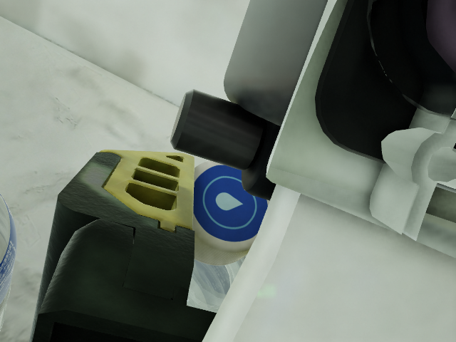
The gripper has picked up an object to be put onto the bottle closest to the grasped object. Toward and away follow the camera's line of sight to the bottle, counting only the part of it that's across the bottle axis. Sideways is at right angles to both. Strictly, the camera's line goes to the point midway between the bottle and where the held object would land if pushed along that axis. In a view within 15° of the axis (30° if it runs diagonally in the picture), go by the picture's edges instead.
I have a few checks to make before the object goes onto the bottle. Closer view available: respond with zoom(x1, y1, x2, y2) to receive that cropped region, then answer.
zoom(80, 92, 330, 342)
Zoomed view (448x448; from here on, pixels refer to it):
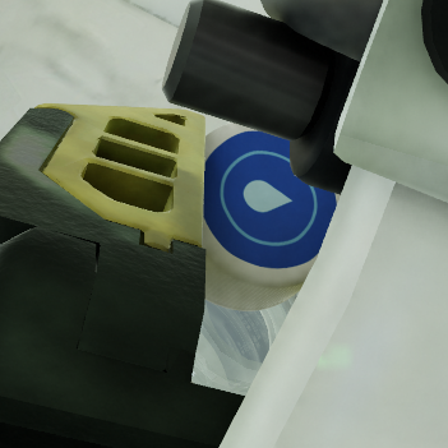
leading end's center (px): [241, 227]
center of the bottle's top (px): [264, 300]
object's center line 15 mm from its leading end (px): [268, 197]
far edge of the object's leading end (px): [296, 181]
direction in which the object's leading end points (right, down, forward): [-0.34, 0.42, 0.84]
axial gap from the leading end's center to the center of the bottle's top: 3.6 mm
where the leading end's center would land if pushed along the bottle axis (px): [233, 235]
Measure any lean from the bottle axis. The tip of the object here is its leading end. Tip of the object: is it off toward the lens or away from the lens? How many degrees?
Away from the lens, 7°
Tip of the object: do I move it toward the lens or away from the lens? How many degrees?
Toward the lens, 7°
